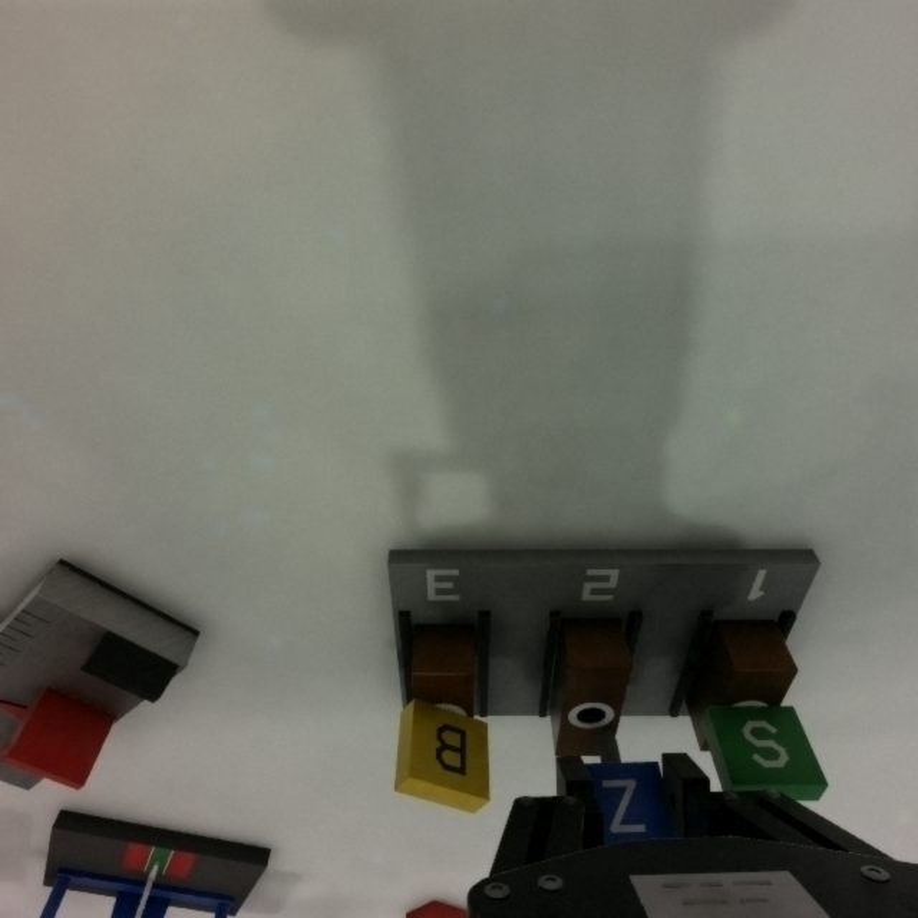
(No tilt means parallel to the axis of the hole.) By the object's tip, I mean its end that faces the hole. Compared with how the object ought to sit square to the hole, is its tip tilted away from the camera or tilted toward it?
Toward it
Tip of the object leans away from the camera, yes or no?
No
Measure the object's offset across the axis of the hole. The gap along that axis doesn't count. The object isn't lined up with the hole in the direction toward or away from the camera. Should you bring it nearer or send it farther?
Nearer
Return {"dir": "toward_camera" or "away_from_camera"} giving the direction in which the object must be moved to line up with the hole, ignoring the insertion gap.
{"dir": "toward_camera"}
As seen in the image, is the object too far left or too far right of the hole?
Too far right
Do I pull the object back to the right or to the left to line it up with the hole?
left
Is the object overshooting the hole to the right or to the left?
right
